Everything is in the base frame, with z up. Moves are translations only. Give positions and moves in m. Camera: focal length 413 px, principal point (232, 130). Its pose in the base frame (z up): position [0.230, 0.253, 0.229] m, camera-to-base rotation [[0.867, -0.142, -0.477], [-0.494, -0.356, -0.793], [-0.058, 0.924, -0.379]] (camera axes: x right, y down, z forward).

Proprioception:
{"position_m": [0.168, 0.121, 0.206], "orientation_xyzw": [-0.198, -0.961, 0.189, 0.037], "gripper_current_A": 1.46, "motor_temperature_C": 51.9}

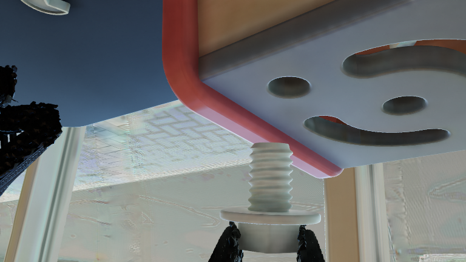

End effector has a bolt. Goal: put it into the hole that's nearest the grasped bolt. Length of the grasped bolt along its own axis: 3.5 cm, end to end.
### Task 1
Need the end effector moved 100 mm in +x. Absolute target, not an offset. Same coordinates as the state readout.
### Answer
[0.268, 0.121, 0.206]
